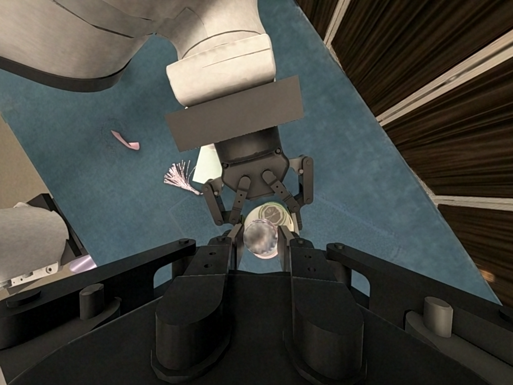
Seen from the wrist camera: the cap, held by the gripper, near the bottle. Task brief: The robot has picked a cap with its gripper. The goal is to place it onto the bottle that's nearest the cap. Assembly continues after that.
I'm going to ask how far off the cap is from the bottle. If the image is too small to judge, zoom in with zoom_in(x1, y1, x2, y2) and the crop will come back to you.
zoom_in(200, 200, 300, 300)
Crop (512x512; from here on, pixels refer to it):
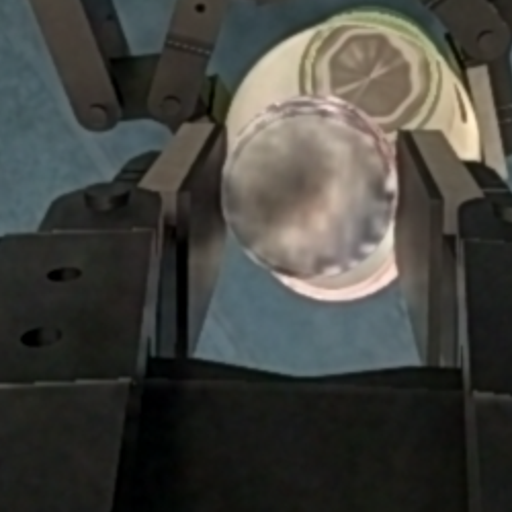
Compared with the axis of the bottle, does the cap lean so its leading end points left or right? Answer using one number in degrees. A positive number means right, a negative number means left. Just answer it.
-2.1
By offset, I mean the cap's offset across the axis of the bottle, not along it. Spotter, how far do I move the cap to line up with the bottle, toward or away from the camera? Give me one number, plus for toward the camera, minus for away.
-9.1 mm
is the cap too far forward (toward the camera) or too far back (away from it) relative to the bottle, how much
too far forward, 9.1 mm
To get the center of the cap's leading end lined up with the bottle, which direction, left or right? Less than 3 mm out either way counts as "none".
right
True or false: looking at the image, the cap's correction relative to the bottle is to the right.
True
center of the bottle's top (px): (331, 226)
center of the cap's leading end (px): (311, 180)
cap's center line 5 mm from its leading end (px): (311, 189)
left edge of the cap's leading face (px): (225, 171)
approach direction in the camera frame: [0.07, -0.03, 1.00]
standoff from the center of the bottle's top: 5.3 mm
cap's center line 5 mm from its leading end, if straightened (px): (310, 189)
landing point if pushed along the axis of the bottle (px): (312, 170)
